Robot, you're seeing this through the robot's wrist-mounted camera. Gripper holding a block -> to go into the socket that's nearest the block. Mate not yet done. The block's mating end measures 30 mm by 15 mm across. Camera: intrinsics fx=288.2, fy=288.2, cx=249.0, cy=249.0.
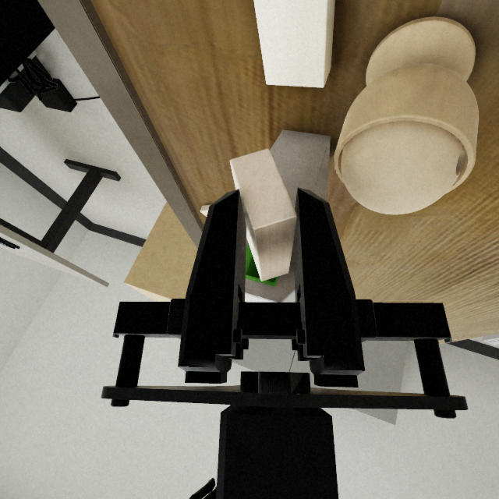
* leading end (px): [266, 251]
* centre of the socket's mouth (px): [266, 248]
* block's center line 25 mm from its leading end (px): [264, 231]
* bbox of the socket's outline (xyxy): [239, 218, 292, 282]
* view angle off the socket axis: 24.9 deg
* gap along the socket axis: 2.6 mm
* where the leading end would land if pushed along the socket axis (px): [266, 253]
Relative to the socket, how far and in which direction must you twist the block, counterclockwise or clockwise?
Twist it 35.3° clockwise.
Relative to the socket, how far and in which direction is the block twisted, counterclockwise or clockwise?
It's twisted 35.3° counterclockwise.
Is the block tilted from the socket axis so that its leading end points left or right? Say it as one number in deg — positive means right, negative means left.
-3.1
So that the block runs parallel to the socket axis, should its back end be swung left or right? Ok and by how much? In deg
3.1 deg left
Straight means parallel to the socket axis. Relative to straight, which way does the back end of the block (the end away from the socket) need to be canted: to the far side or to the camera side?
Far side
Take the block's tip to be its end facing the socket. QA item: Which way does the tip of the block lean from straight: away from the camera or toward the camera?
The tip leans 2.5° away from the camera.
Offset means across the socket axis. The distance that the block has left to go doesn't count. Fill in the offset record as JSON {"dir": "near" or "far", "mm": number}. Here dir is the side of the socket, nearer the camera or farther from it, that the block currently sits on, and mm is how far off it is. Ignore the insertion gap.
{"dir": "near", "mm": 2.8}
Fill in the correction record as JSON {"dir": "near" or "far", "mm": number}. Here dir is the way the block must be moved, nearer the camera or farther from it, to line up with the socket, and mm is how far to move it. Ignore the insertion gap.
{"dir": "far", "mm": 2.8}
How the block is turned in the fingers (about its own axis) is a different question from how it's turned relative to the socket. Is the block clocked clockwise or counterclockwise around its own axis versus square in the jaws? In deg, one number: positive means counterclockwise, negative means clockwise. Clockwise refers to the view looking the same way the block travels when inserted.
18.0
